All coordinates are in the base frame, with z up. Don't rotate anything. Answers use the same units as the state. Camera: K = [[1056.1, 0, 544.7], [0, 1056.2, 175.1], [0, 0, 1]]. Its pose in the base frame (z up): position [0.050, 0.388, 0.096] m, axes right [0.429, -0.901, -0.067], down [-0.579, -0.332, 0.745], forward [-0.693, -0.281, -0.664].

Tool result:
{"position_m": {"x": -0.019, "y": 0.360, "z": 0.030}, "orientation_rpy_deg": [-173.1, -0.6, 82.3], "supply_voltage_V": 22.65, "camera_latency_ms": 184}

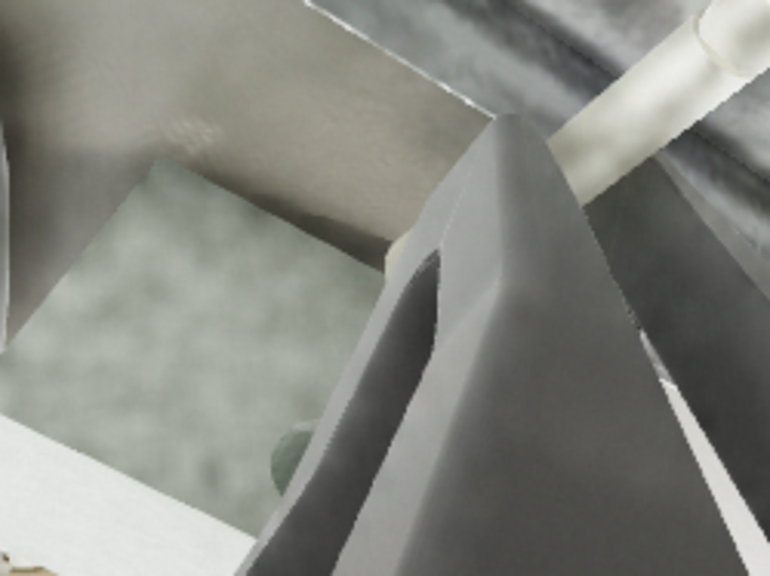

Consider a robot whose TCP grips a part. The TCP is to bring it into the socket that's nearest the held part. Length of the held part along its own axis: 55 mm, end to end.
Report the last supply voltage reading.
22.65 V
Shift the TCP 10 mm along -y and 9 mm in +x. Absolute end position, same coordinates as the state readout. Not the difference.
{"x": -0.010, "y": 0.350, "z": 0.030}
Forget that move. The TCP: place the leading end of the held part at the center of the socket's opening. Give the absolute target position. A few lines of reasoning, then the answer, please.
Now at {"x": -0.019, "y": 0.360, "z": 0.030}
Move by {"x": -0.031, "y": -0.001, "z": 0.009}
x: -0.019 - 0.031 = -0.050
y: 0.360 - 0.001 = 0.359
z: 0.030 + 0.009 = 0.039
Final answer: {"x": -0.050, "y": 0.359, "z": 0.039}
